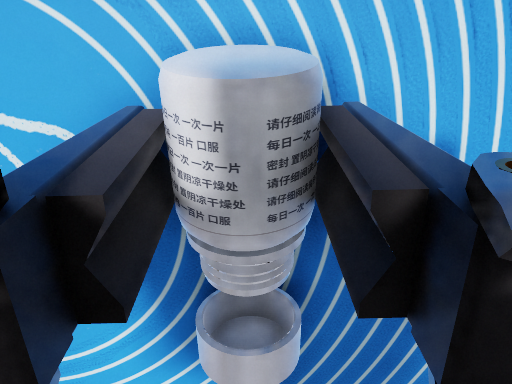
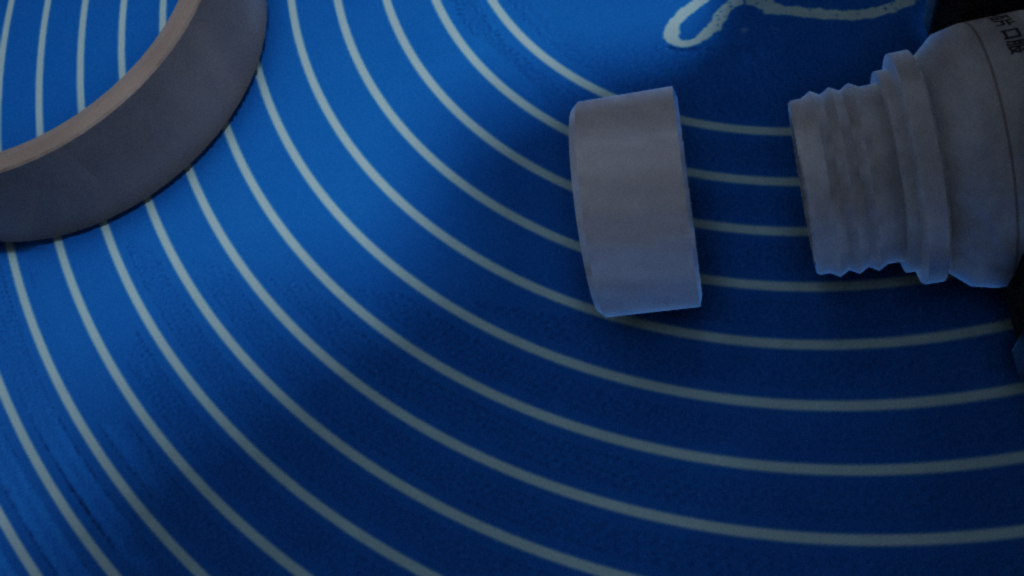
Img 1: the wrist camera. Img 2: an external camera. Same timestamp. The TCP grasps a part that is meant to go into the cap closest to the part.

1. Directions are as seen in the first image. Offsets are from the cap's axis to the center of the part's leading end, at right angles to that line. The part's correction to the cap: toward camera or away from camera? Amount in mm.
Toward camera, 1.9 mm.
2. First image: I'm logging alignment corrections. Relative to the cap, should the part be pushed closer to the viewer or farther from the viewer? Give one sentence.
It should be pushed closer to the viewer.
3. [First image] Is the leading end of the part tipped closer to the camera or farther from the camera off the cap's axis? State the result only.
farther
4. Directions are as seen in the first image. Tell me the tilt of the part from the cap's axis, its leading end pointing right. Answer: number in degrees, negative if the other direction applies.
0
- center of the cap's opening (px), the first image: (248, 313)
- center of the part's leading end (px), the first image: (247, 266)
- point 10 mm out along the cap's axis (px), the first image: (247, 286)
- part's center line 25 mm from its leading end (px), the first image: (245, 191)
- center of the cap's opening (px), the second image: (689, 196)
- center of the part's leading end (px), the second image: (802, 188)
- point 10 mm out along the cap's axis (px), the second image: (760, 187)
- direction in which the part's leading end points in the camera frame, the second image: [-0.95, 0.16, 0.26]
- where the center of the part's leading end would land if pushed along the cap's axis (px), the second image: (690, 203)
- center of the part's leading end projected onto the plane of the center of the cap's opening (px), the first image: (248, 309)
